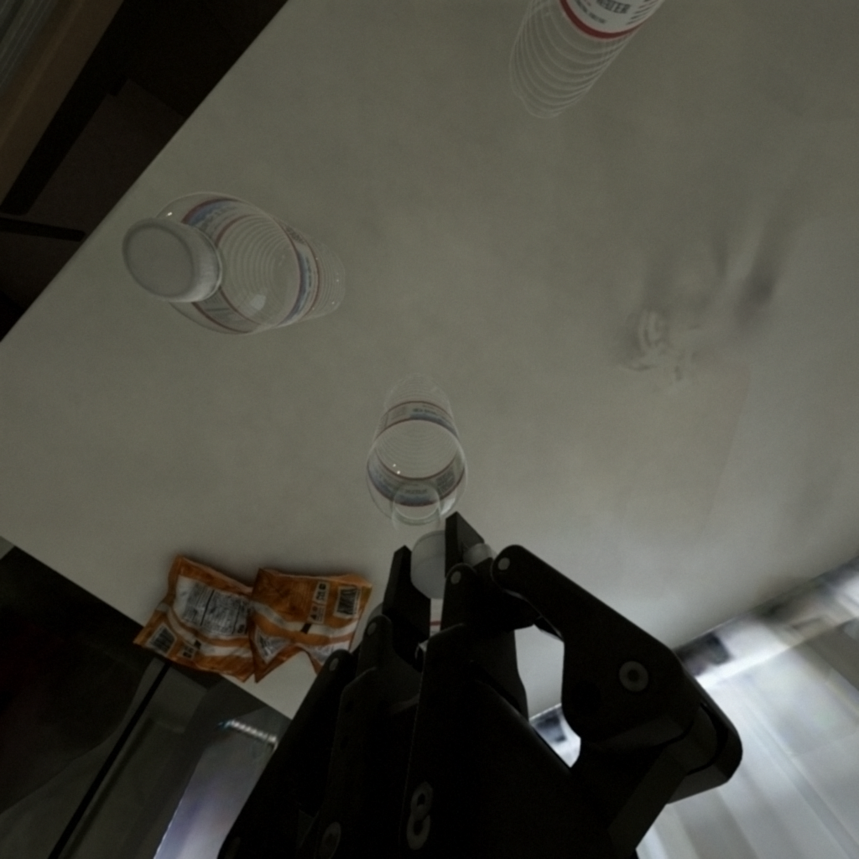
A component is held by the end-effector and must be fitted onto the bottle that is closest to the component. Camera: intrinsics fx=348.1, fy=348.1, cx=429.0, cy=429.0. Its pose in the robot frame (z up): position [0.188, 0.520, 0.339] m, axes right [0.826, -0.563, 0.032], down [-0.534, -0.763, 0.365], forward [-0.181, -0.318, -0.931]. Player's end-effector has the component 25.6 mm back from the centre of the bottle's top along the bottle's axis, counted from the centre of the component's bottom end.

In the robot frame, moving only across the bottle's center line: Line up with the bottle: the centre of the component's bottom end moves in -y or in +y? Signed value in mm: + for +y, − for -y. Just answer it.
16.3

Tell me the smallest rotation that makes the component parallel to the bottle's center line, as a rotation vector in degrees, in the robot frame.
[0, 3, 0]

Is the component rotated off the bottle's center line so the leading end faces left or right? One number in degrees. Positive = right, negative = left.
2

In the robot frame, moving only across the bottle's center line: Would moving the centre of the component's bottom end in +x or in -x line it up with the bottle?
-x

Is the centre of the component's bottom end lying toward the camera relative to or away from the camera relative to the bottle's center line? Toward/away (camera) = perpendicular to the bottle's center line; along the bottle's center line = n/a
Away

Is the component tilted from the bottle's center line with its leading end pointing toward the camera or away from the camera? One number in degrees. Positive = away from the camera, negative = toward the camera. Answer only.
-1

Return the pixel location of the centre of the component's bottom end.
(441, 554)

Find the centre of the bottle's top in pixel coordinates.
(416, 503)

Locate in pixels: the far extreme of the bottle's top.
(418, 526)

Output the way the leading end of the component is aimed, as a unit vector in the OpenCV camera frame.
[0.01, -0.39, 0.92]

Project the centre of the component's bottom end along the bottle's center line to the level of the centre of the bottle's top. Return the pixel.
(438, 521)

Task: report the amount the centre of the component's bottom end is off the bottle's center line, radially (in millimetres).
16.6
